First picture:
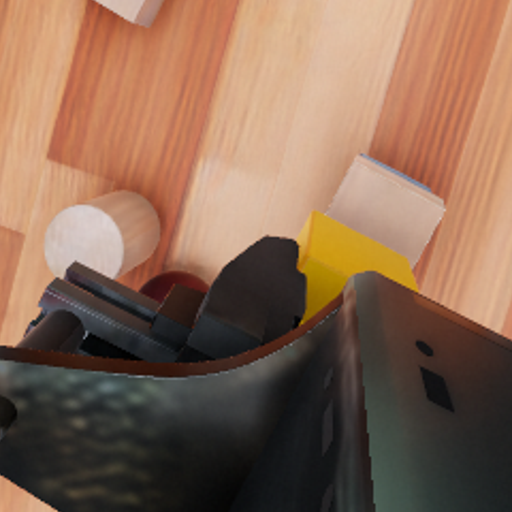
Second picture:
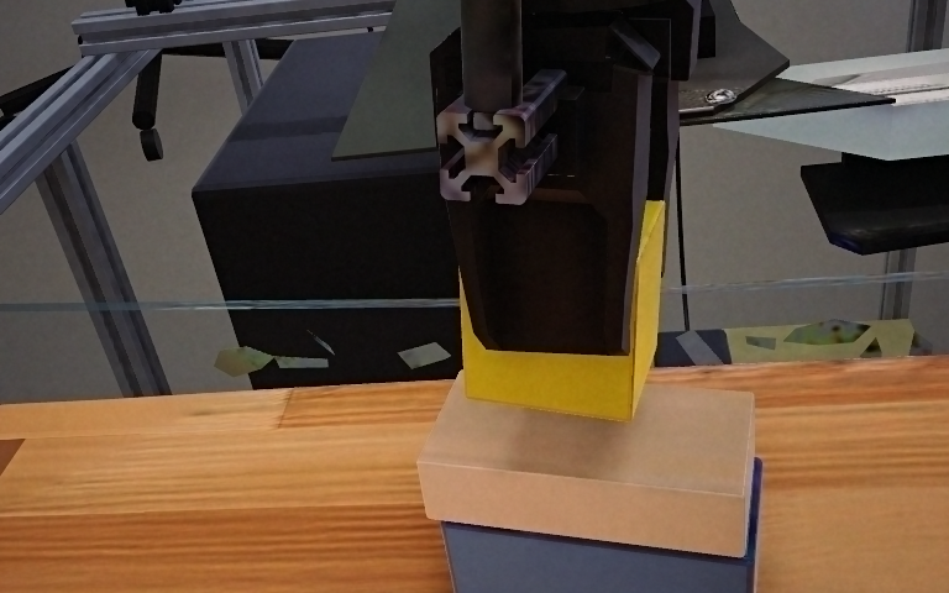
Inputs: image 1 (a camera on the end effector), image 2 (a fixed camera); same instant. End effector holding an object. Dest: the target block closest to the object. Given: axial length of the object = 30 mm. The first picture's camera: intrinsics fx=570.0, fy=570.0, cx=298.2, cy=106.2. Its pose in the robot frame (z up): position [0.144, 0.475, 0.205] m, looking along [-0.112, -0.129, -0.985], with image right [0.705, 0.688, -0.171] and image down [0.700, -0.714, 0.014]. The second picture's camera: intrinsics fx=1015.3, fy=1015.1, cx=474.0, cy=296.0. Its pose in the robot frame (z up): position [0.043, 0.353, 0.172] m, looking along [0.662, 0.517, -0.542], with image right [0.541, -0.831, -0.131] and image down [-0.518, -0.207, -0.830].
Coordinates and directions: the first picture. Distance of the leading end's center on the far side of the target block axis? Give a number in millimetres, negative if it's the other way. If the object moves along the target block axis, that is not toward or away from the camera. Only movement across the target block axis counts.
-2.9
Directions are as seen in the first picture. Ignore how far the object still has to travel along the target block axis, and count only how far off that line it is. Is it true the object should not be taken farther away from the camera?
No
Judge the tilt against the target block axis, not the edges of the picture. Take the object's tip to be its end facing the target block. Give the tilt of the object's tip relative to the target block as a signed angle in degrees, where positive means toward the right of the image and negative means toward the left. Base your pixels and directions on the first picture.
-8.3°
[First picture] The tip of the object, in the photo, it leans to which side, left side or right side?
left
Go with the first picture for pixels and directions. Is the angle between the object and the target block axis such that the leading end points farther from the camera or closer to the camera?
Closer
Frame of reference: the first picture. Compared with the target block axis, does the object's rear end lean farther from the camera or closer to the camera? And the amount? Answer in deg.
5.2° farther
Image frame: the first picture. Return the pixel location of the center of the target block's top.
[348, 277]
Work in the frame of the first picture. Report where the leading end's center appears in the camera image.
[334, 280]
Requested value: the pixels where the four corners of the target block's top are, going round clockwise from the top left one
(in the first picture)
[353, 159], [446, 209], [344, 394], [256, 341]
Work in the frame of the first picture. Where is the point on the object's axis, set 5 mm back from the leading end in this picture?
[334, 289]
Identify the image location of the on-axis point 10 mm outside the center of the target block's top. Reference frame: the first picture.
[345, 289]
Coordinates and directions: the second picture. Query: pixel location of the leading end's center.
[564, 373]
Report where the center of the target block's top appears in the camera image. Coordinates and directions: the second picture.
[586, 425]
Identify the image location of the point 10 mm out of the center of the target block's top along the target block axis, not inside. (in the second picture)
[582, 384]
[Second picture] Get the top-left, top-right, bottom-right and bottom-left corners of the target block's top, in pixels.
[458, 367], [756, 390], [745, 496], [413, 461]
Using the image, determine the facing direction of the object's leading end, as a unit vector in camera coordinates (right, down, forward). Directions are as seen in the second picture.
[0.03, 0.90, 0.43]
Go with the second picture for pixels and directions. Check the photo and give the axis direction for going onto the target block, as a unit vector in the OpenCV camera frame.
[0.13, 0.83, 0.54]
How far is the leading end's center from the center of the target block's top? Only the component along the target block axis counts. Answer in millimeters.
15.4 mm
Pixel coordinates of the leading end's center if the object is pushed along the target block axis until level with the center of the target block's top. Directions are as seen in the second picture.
[571, 438]
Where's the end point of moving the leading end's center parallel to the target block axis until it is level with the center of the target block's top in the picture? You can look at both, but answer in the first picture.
[340, 263]
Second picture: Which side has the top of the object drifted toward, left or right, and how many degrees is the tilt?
Right, 5.7°
